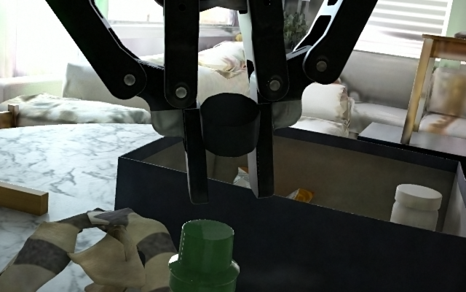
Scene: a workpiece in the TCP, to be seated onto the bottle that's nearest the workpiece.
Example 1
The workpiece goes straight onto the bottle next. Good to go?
Not yet. Tilt the workpiece's rear end 4 degrees to the right and 25 degrees further from the camera, pivoting on its lower end. Shift the workpiece 4 mm to the left and 10 mm nearer to the camera. Then push it straight on.
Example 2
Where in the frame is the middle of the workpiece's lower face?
(229, 139)
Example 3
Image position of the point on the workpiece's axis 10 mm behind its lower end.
(229, 118)
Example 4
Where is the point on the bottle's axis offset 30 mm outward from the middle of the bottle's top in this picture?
(216, 154)
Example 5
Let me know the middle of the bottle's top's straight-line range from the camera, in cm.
21.9 cm
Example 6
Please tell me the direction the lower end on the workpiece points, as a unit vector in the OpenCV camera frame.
[-0.03, 0.77, 0.63]
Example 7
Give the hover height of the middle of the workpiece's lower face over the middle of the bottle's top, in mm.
34
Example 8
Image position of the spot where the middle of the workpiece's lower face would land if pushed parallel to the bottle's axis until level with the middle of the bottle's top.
(219, 220)
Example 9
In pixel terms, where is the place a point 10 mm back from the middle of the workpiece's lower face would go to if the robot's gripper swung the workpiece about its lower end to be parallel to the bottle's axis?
(232, 114)
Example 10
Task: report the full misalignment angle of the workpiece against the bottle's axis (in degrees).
26
